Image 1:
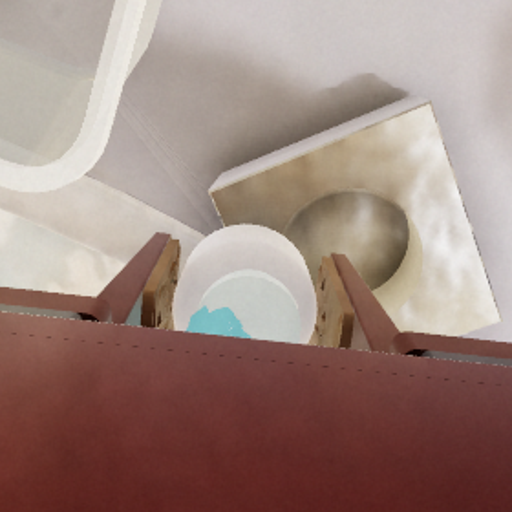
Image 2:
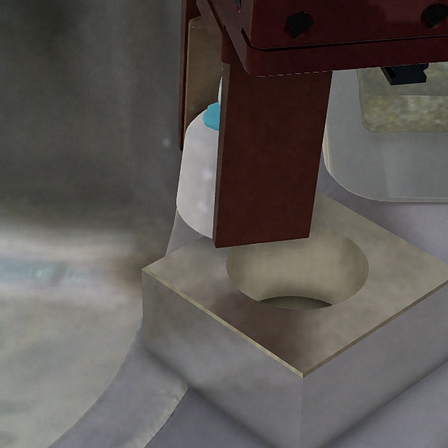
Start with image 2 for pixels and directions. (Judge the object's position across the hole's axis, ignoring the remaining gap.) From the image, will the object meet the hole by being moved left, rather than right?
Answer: No

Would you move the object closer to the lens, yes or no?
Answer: Yes

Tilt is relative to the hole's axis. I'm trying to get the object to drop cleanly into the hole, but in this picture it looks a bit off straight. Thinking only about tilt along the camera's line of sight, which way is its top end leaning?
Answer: Toward the camera

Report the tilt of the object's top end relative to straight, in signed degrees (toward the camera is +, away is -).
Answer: +2°

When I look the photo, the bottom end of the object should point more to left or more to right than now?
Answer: right

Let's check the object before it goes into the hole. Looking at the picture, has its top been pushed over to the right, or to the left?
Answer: Right
